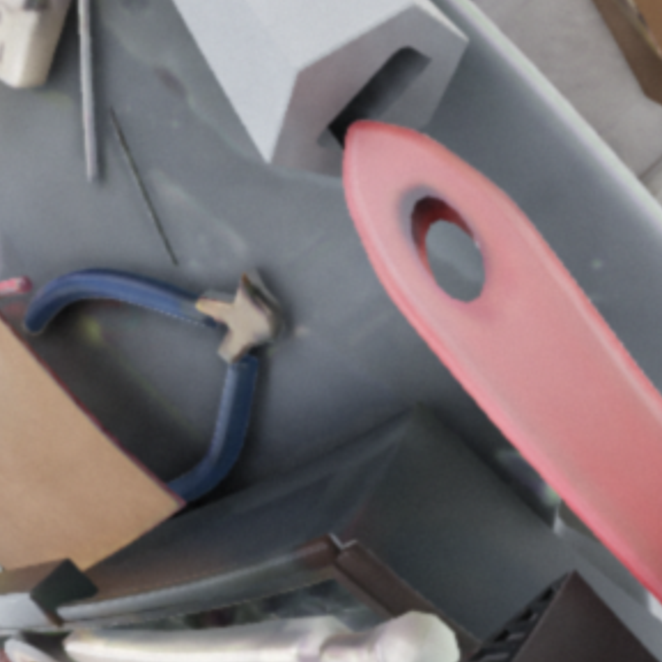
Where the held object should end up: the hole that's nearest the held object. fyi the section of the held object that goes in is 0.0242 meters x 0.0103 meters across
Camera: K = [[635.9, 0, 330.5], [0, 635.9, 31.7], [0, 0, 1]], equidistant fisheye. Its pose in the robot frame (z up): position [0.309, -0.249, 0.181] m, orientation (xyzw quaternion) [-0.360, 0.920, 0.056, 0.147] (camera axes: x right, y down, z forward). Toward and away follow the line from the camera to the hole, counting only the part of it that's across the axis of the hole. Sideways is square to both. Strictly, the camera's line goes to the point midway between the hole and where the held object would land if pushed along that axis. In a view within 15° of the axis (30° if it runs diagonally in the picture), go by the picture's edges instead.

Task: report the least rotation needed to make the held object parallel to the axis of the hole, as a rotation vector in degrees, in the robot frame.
[-1, -3, -2]
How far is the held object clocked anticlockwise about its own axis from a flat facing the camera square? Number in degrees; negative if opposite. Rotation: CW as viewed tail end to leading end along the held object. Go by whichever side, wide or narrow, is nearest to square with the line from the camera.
-4
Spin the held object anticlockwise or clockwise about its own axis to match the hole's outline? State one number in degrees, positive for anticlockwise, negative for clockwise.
23
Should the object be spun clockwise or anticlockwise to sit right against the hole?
anticlockwise
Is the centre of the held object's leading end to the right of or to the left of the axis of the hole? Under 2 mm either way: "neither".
left
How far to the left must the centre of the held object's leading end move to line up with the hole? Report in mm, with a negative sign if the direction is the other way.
-5.6
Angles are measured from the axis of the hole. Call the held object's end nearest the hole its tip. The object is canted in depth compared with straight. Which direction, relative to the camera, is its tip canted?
Away from the camera
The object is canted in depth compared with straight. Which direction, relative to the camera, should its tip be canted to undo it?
Toward the camera
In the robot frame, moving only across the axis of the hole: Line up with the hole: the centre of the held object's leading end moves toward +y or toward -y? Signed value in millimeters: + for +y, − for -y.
-5.4
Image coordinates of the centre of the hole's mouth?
(373, 101)
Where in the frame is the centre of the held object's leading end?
(358, 132)
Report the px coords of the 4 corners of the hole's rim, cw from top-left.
(403, 42), (433, 59), (346, 153), (310, 143)
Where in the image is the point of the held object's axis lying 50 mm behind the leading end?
(532, 349)
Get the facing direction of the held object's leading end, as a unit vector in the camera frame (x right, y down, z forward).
[-0.49, -0.56, 0.67]
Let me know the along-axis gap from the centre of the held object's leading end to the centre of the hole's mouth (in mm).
3.2 mm
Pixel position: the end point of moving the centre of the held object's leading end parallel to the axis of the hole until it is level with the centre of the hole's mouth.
(349, 120)
